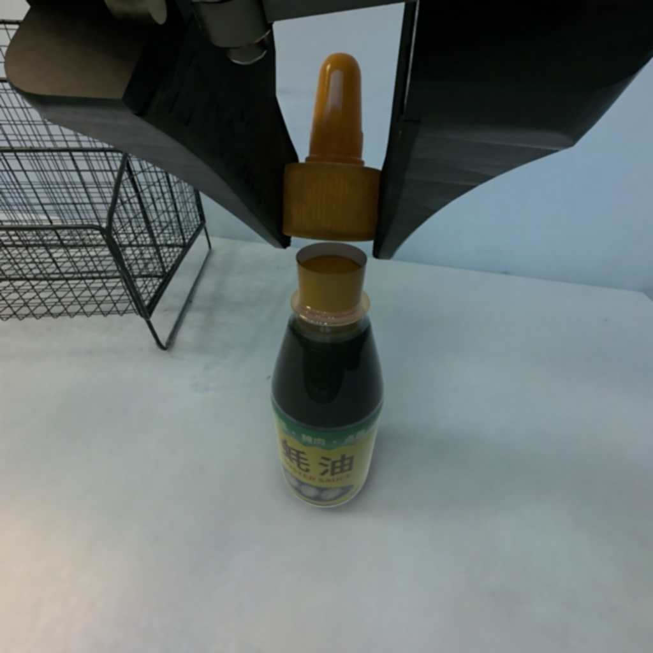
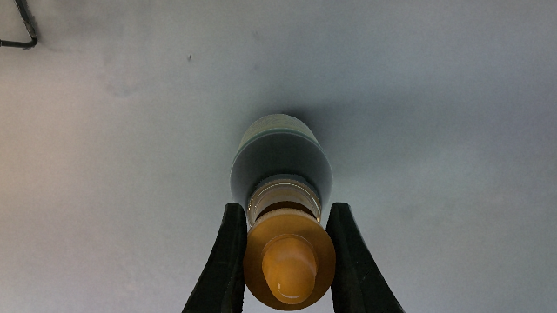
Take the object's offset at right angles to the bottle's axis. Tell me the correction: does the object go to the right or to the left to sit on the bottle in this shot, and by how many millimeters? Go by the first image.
To the right, 1 millimeter
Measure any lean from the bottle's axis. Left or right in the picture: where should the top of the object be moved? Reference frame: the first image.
Left
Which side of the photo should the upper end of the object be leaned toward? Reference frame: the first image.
The left.
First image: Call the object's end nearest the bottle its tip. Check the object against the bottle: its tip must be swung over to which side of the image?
Right
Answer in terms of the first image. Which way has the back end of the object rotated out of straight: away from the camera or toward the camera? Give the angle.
Away from the camera, 16°
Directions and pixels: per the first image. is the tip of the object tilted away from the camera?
no
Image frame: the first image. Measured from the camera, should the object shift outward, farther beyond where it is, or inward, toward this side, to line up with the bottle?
Outward
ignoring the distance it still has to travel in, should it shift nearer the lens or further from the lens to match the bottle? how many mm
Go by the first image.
further from the lens, 3 mm
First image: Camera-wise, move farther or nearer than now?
Farther
